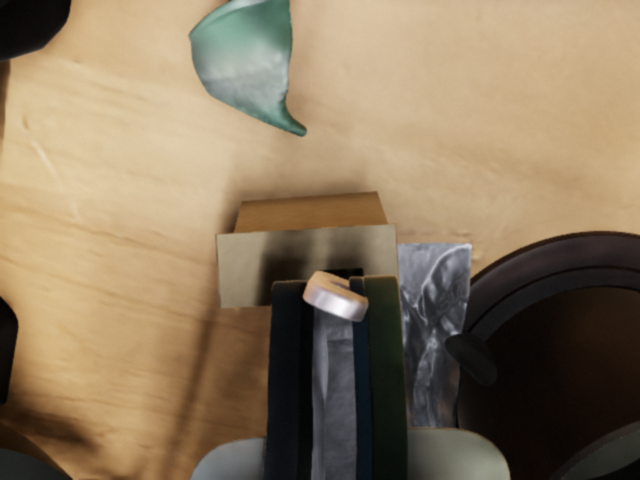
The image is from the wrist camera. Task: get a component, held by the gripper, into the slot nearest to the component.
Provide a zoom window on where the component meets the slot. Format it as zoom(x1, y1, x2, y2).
zoom(270, 230, 380, 340)
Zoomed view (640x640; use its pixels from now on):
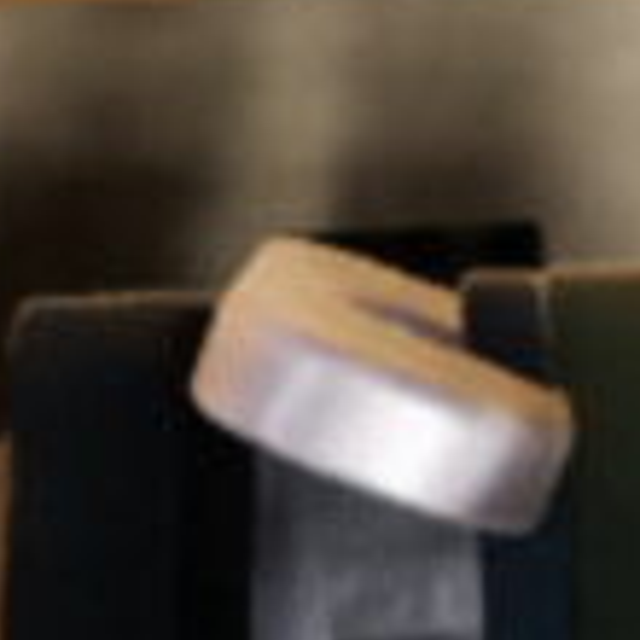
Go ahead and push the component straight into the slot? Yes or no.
No. Turn the component 25° counterclockwise, as seen from its tail end. Then guide it straight in.
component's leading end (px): (401, 326)
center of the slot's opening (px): (401, 287)
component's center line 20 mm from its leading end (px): (382, 410)
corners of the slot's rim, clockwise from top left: (248, 237), (547, 220), (554, 338), (255, 354)
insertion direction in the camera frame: [0.04, -0.02, 1.00]
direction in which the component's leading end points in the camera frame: [0.05, -0.04, 1.00]
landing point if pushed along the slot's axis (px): (405, 277)
